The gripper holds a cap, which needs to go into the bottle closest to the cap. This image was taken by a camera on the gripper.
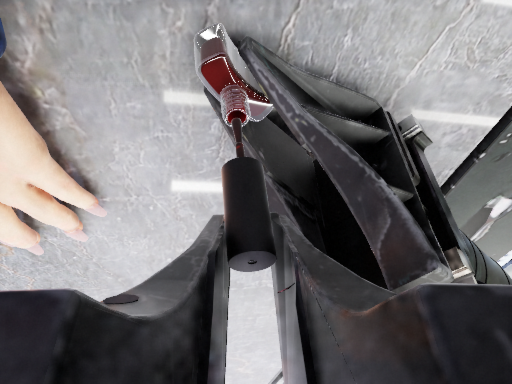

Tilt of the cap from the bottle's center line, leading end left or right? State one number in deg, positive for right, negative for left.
0
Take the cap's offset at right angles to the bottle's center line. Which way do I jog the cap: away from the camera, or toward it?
away
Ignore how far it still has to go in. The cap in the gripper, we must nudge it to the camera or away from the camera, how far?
Away from the camera, 5 mm.
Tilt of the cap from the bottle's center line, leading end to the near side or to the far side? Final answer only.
near side
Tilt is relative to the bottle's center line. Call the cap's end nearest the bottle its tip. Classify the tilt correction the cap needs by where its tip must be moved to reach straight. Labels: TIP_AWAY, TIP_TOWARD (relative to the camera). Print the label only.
TIP_AWAY
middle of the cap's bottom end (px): x=236, y=120
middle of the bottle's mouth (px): x=236, y=117
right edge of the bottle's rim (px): x=245, y=116
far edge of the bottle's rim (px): x=237, y=124
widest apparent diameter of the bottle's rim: 18 px
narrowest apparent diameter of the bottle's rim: 14 px
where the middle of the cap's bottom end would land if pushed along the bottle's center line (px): x=235, y=108
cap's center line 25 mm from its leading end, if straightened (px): x=241, y=167
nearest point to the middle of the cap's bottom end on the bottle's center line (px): x=238, y=129
